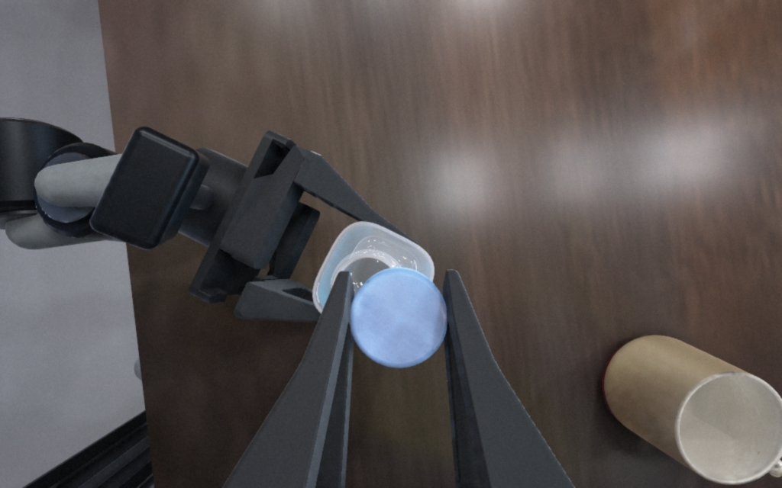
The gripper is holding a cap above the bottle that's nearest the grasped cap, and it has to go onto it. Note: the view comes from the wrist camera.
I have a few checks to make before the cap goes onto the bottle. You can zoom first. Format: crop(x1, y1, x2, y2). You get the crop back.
crop(290, 180, 510, 400)
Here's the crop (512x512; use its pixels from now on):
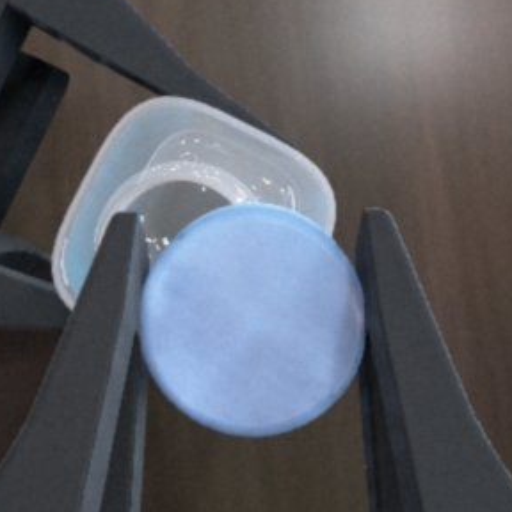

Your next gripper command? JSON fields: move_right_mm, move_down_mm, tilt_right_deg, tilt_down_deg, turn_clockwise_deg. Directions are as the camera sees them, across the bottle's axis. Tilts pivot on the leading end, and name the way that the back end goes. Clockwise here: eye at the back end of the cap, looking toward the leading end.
{"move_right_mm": -12.4, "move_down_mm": -5.7, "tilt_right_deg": 1, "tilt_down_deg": 0, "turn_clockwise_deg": 0}

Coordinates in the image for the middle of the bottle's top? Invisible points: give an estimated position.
(176, 258)

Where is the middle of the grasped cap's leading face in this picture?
(253, 305)

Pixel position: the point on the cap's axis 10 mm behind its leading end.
(252, 316)

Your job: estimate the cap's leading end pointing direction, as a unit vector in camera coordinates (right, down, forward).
[0.03, 0.02, 1.00]

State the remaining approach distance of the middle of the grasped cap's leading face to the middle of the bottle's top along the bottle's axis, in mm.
Can't tell exactly when looking along the axis: about 10 to 25 mm. A side view would help.

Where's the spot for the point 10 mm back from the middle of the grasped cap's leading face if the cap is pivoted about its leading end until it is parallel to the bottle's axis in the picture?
(254, 316)

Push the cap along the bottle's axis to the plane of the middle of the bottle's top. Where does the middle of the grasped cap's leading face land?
(252, 293)
